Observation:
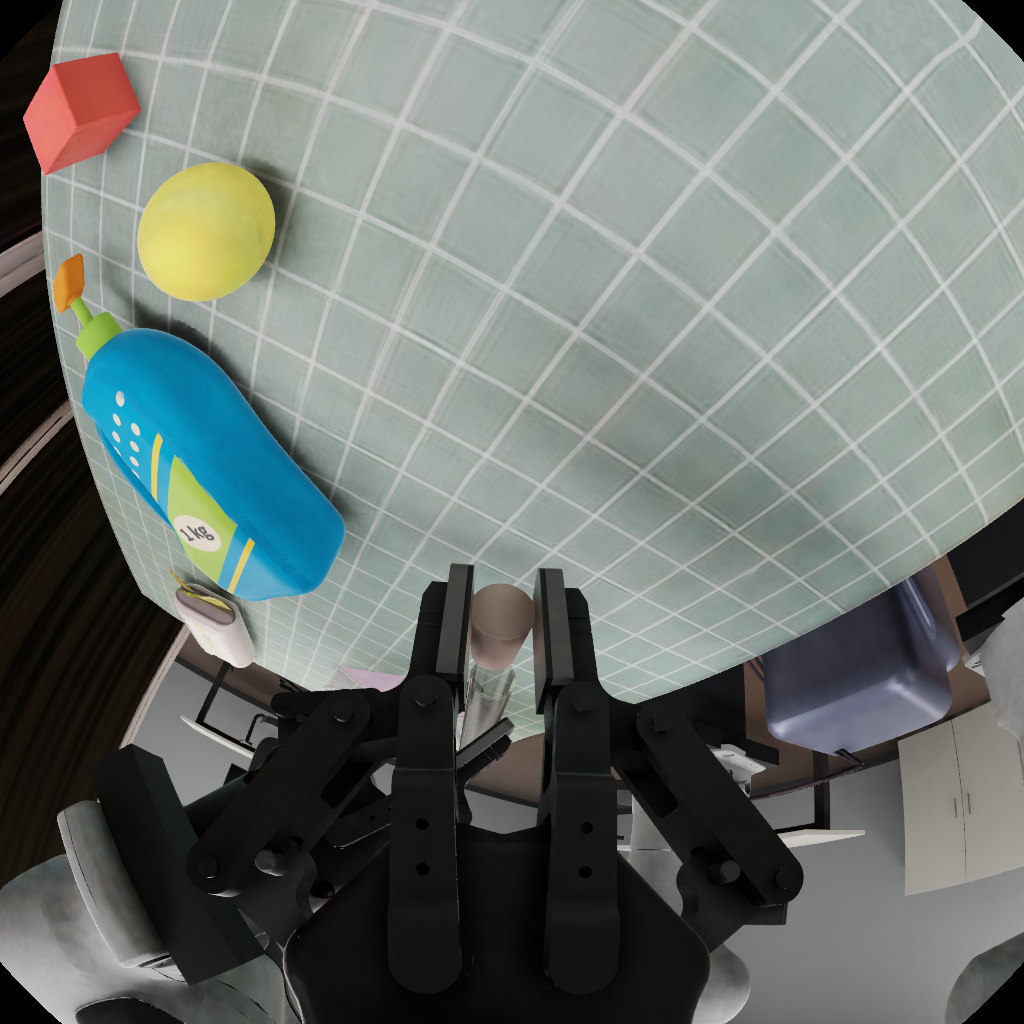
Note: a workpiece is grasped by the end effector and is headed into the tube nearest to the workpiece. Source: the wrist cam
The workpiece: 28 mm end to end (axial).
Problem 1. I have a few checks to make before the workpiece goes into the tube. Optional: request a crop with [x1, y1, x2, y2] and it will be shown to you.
[400, 590, 560, 750]
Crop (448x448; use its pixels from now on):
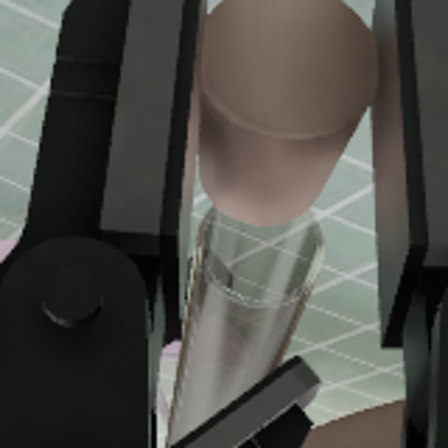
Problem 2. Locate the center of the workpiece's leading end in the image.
[261, 170]
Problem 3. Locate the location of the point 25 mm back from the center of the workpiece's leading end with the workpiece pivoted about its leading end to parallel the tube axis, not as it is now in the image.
[283, 75]
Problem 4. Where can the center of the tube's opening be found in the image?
[260, 244]
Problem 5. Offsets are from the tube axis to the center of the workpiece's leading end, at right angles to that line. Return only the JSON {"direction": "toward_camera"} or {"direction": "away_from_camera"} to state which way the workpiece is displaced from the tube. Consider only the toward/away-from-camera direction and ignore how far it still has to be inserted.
{"direction": "toward_camera"}
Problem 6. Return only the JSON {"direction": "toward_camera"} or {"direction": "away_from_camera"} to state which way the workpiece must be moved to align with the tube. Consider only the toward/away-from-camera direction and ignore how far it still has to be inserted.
{"direction": "away_from_camera"}
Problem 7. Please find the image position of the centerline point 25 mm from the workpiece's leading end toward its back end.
[285, 68]
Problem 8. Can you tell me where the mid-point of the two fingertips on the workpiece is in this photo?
[292, 38]
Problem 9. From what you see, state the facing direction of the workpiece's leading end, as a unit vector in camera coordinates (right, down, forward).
[-0.14, 0.68, 0.72]
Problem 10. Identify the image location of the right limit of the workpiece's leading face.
[323, 186]
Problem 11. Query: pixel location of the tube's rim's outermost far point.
[273, 194]
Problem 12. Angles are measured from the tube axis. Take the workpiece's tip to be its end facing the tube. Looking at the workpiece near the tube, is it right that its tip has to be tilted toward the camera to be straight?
No
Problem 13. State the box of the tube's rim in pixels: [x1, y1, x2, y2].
[203, 192, 317, 298]
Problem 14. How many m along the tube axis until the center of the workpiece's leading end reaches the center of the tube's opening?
0.0358 m
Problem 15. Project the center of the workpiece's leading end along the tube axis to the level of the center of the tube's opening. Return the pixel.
[237, 267]
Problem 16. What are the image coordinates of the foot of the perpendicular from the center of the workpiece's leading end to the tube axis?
[288, 143]
